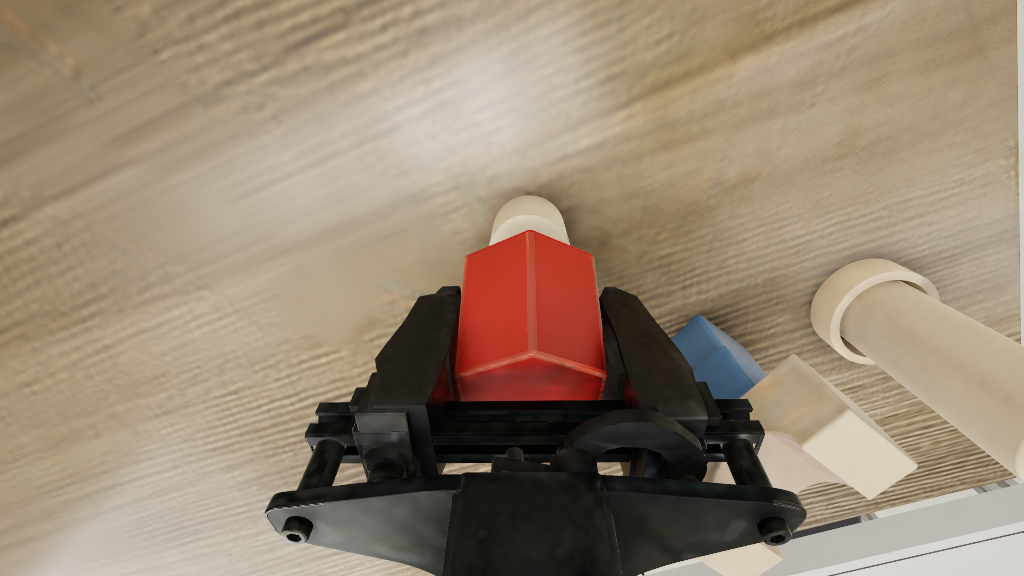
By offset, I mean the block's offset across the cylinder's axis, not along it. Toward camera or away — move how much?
1.5 mm toward the camera.

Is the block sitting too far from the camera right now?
Yes

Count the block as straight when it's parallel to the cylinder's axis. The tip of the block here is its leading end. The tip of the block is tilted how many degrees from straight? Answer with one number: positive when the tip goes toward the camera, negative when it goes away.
+31°
